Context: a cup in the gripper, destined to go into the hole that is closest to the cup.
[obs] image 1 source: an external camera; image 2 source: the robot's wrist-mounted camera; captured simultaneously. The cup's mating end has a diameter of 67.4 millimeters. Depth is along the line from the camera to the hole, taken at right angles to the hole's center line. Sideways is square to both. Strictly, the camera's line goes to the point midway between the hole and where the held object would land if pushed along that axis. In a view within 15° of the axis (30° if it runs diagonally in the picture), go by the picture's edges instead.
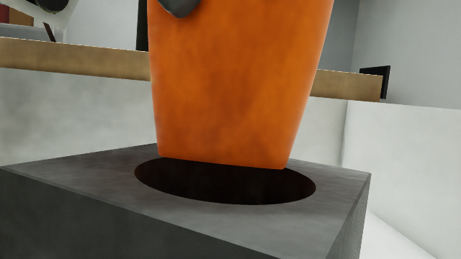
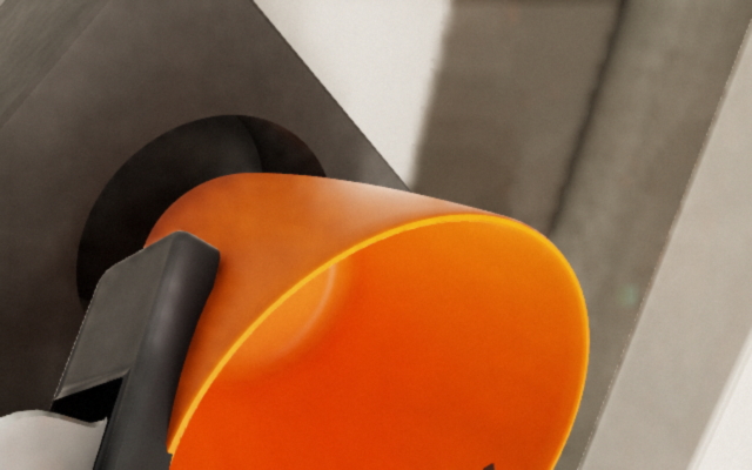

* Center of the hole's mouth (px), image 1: [225, 174]
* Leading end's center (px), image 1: [221, 162]
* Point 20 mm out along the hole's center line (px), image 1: [230, 125]
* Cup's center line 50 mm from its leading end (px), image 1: [234, 42]
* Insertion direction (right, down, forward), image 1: [-0.09, 0.99, 0.12]
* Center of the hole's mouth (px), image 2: [224, 251]
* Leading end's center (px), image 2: [240, 266]
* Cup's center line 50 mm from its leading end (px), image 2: [327, 362]
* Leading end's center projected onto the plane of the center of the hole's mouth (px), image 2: [230, 258]
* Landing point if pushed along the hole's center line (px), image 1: [220, 175]

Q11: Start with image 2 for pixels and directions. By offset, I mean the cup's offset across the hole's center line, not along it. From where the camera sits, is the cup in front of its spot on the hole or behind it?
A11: behind

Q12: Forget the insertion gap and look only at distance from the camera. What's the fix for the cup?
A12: Move it toward the camera.

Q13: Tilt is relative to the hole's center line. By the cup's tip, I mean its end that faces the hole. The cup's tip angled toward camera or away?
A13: away

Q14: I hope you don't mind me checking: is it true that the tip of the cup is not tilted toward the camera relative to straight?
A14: Yes

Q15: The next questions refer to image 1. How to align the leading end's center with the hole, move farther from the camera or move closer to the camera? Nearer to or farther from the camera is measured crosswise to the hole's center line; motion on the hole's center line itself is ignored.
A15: Farther

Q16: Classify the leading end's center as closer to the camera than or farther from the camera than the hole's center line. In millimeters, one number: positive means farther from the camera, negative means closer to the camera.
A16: -2
